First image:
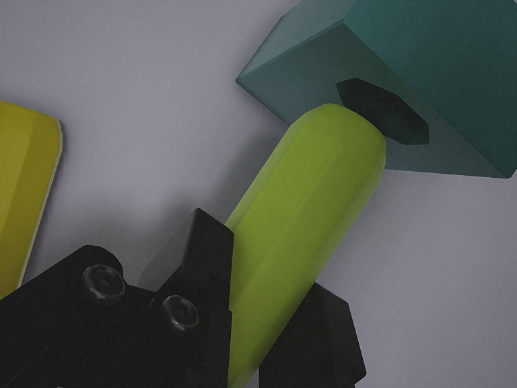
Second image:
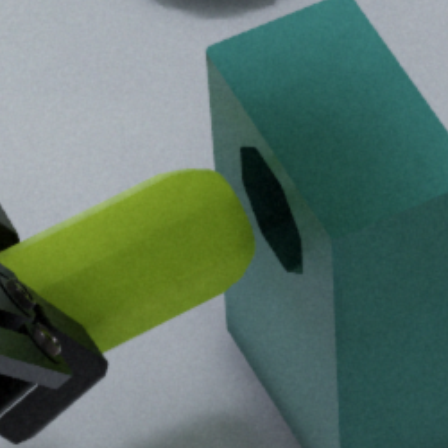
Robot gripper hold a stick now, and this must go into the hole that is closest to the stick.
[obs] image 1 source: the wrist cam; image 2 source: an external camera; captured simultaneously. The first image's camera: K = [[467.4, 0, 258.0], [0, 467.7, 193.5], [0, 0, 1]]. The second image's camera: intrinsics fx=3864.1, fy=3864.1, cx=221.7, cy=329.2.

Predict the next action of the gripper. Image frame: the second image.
Swing the stick's tail end 4° up in the image, pivoting on its leading end. Move the stick 1.8 mm down in the image and 2.6 mm toward the camera. Then slide it straight in.
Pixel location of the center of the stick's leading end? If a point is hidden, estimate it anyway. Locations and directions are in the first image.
x=354, y=123
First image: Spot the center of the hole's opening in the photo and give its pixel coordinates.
x=381, y=113
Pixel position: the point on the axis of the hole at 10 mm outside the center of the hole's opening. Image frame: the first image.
x=352, y=155
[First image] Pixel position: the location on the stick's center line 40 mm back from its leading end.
x=238, y=299
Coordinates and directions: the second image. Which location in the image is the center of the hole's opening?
x=271, y=210
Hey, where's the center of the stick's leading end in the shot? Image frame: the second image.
x=233, y=211
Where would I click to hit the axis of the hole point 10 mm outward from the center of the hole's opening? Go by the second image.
x=209, y=235
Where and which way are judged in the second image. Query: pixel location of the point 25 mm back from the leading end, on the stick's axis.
x=81, y=287
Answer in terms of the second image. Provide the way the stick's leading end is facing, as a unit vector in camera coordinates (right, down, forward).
[0.87, -0.44, 0.22]
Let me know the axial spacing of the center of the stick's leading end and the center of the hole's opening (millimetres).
4.6 mm
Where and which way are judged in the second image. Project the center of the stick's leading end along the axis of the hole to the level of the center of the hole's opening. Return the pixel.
x=262, y=200
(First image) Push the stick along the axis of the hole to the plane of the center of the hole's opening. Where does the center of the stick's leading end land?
x=368, y=104
